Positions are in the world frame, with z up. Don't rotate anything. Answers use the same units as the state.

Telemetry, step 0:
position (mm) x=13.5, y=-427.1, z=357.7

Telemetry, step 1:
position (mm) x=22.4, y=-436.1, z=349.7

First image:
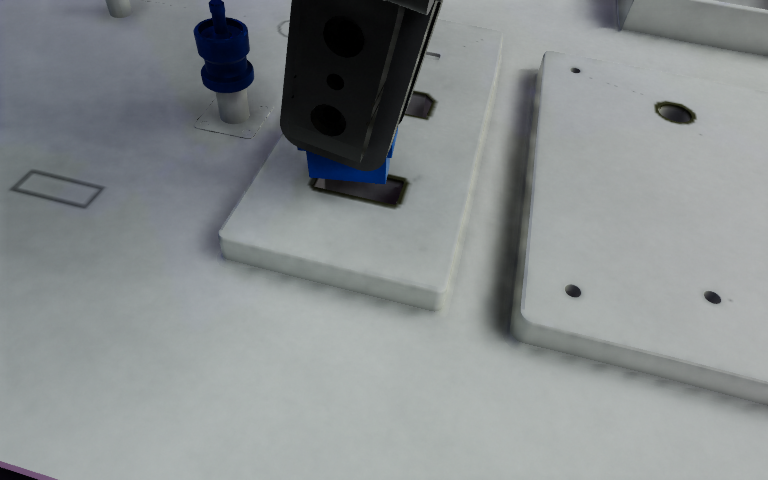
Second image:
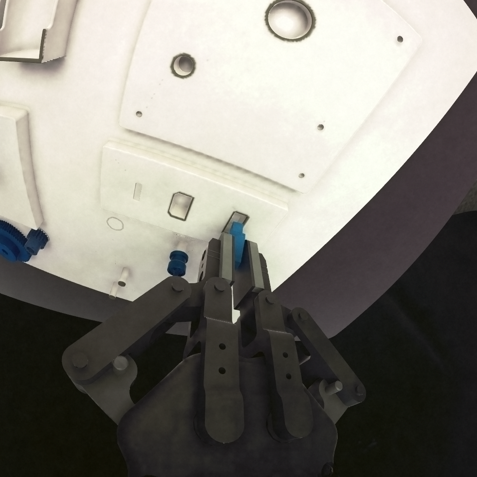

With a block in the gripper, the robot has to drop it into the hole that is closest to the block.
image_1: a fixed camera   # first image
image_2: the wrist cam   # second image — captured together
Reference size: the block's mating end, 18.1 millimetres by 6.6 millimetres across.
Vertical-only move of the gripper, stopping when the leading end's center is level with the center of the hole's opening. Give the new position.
x=22.4, y=-436.1, z=346.2

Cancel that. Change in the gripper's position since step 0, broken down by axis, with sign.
x=8.9, y=-9.0, z=-8.0

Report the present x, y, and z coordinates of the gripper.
x=22.4, y=-436.1, z=349.7
